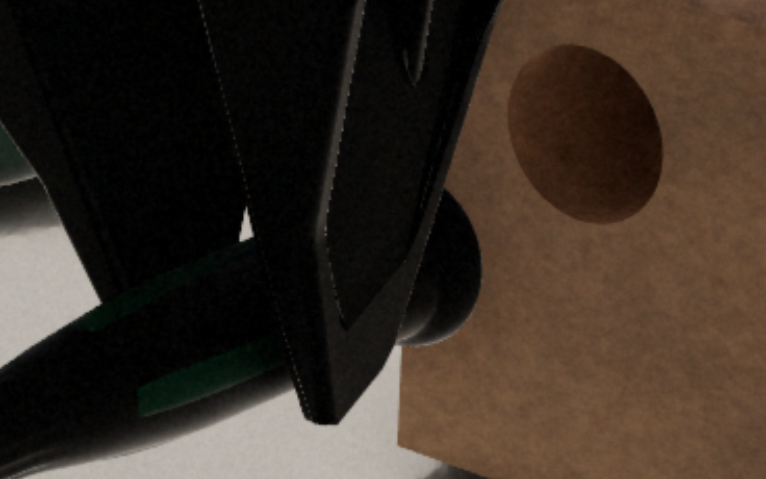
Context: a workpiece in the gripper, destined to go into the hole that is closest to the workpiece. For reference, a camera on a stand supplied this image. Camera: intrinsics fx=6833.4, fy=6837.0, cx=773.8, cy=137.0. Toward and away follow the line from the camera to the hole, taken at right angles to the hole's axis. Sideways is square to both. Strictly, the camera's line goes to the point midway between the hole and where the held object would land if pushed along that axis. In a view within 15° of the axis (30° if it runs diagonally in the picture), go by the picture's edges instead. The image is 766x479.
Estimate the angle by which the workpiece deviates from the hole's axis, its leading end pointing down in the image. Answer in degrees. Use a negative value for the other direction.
3
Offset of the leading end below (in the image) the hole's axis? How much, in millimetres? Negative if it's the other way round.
2.5
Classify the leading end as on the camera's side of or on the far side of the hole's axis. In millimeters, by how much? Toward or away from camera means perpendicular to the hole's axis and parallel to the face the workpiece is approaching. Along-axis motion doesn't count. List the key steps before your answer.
Leading end at (416, 251), hole at (584, 134)
Gap along the axis ≈ 27.3 mm
Pushed straight in, it lands at (564, 171)
Its miss has a component of 35.4 px away from the camera
Scale that way ≈ 7.1 px/mm
Offset = 35.4 / 7.1 = 5.0 mm
Answer: 5.0 mm to the far side
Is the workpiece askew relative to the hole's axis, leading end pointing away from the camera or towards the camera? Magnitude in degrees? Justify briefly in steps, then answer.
If it were straight, the workpiece would be seen about 42° from end-on
It's seen about 39° from end-on
Its tail end leans 42 - 39 = 3° towards the camera, so its leading end points away from the camera
Answer: 3° away
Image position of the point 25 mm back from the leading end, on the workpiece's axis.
(275, 312)
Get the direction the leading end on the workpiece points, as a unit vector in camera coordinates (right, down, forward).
[0.53, -0.23, 0.81]
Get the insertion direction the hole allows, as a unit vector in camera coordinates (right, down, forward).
[0.55, -0.30, 0.78]
